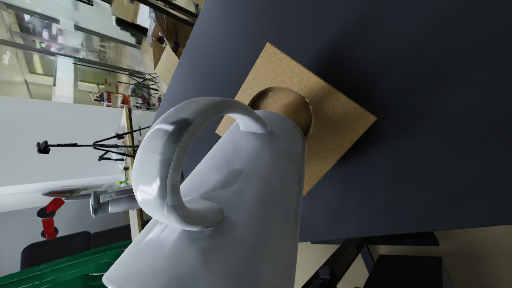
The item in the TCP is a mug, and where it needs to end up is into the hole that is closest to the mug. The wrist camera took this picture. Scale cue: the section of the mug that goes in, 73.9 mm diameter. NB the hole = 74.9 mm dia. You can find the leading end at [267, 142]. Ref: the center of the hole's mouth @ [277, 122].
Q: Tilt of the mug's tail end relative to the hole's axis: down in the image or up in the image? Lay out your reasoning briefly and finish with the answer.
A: Leading end at [267, 142]
50 mm back along its center line: [249, 185]
If it were straight, that would be at [257, 160]
The difference has a component of 28.5 px down in the image
At about 1.3 px/mm, that's 28.5 / 1.3 = 21.9 mm
Its tail end leans asin(21.9 / 50) = 26° that way, so its leading end points up in the image
Answer: down
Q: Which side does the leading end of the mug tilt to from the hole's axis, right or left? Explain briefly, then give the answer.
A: Leading end at [267, 142]
50 mm back along its center line: [249, 185]
If it were straight, that would be at [257, 160]
The difference has a component of 9.7 px left
At about 1.38 px/mm, that's 9.7 / 1.38 = 7.0 mm
Its tail end leans asin(7.0 / 50) = 8° that way, so its leading end points right
Answer: right
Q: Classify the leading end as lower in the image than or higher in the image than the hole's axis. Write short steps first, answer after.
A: Leading end at [267, 142], hole at [277, 122]
Gap along the axis ≈ 29.7 mm
Pushed straight in, it lands at [271, 135]
Its miss has a component of 13.8 px down in the image
Scale that way ≈ 0.9 px/mm
Offset = 13.8 / 0.9 = 15.3 mm
Answer: lower
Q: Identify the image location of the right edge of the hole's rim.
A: [313, 123]
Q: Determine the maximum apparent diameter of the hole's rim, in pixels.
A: 70
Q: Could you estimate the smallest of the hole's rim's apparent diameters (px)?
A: 69
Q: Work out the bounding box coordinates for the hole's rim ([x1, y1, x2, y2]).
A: [243, 85, 313, 155]
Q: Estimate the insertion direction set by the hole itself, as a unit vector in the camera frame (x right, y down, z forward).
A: [0.21, -0.25, 0.94]
